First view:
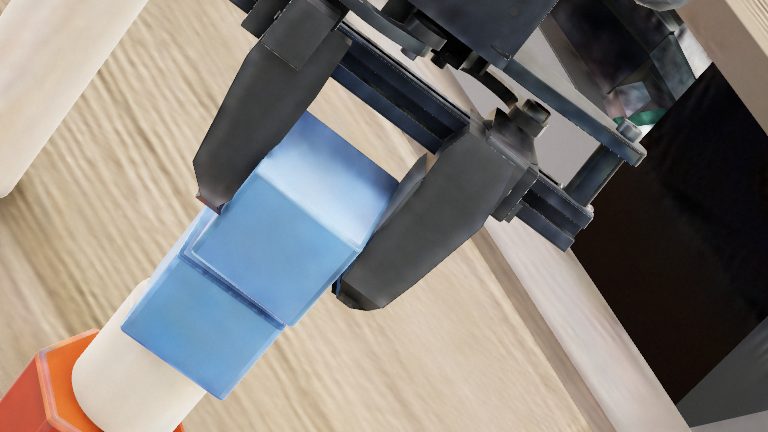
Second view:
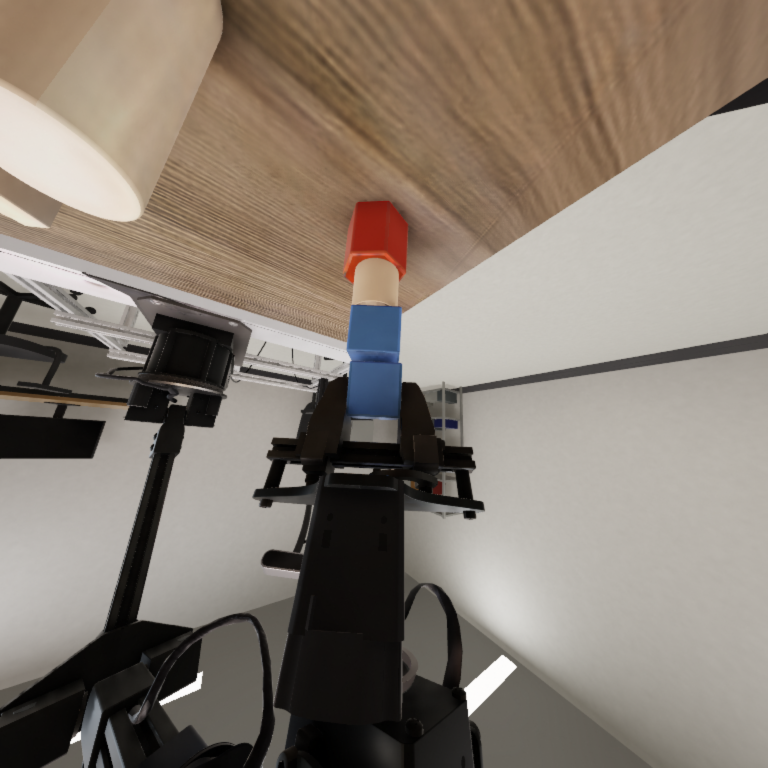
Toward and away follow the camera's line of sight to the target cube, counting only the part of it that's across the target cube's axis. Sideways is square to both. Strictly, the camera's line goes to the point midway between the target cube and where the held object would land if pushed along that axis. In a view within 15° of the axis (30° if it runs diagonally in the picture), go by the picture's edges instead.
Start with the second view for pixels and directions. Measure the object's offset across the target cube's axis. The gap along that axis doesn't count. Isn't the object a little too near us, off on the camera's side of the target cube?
No

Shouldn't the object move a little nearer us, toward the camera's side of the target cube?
Yes

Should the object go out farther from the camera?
No

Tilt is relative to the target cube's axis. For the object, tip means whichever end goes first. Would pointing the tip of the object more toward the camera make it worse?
Yes

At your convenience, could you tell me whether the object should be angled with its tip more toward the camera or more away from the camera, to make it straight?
Away

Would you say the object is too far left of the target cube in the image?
No

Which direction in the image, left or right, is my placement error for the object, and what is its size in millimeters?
Right, 1.8 mm

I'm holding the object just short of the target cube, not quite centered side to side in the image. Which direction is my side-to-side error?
Rightward.
